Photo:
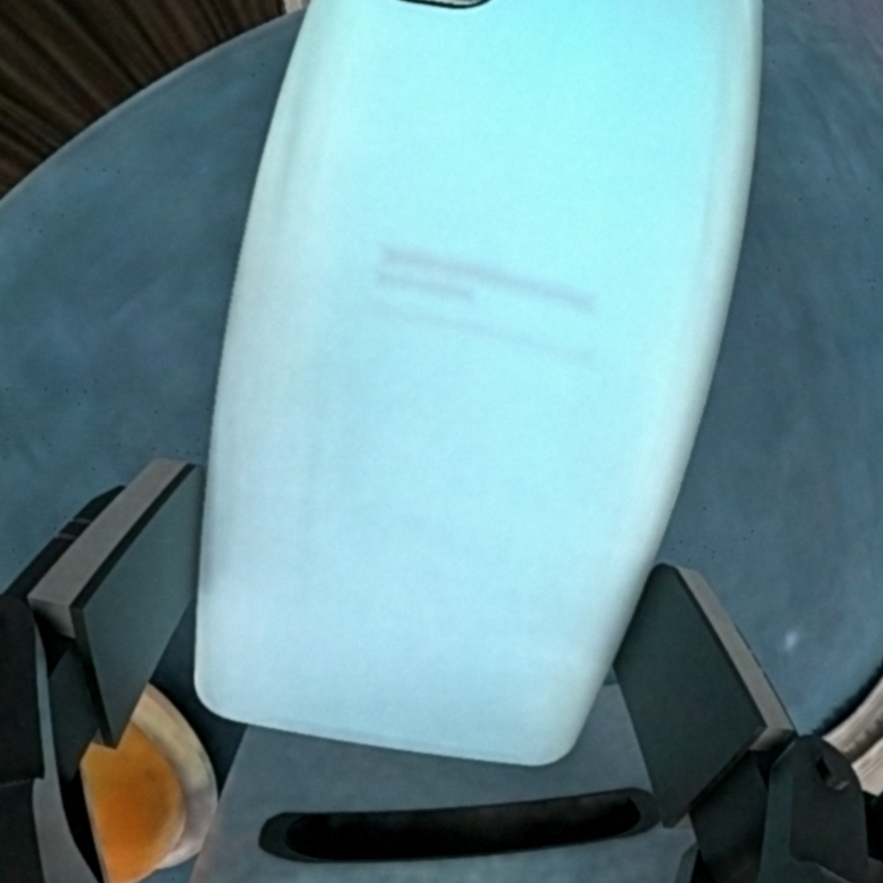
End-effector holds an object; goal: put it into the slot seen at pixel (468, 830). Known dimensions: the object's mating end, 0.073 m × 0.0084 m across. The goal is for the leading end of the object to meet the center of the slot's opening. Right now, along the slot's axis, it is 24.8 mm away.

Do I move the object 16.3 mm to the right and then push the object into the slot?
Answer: Not yet. Tilt the object's back end 13 degrees to the left and 5 degrees further from the camera, pivoting on its leading end. Then make that move, and push it straight in.
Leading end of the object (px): (386, 742)
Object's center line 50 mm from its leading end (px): (448, 480)
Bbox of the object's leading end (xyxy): [212, 706, 550, 769]
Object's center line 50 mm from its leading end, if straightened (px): (372, 469)
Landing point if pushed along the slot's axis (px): (392, 836)
